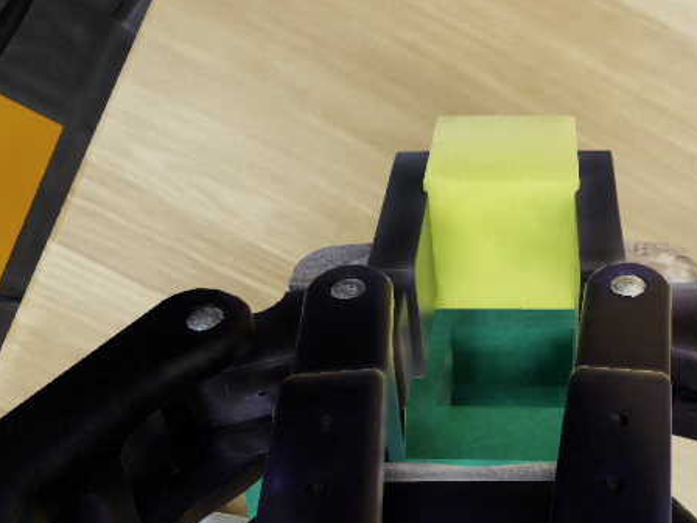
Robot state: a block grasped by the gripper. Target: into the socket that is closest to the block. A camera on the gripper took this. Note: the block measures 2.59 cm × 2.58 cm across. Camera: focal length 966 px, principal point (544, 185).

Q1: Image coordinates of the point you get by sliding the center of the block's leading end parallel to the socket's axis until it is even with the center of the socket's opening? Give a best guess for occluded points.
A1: (507, 379)
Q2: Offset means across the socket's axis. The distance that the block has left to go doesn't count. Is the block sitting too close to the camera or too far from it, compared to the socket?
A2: Too close
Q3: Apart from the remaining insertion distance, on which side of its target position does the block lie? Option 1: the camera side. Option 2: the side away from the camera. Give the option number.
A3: 1
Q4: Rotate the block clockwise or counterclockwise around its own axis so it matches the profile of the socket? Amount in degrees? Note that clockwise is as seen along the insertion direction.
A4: Clockwise, 1°
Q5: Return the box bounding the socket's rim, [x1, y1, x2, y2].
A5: [436, 326, 575, 407]
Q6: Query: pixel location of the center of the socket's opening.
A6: (509, 364)
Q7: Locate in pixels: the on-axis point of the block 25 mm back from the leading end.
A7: (503, 152)
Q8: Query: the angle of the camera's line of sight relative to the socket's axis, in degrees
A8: 53°
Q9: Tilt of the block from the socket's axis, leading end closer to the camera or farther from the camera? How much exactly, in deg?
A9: Farther, 3°
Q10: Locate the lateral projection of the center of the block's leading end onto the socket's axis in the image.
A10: (507, 255)
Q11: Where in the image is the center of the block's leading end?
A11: (506, 269)
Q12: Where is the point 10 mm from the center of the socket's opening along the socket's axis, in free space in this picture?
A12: (508, 324)
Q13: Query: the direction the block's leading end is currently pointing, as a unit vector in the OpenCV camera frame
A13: [0.00, 0.87, 0.49]
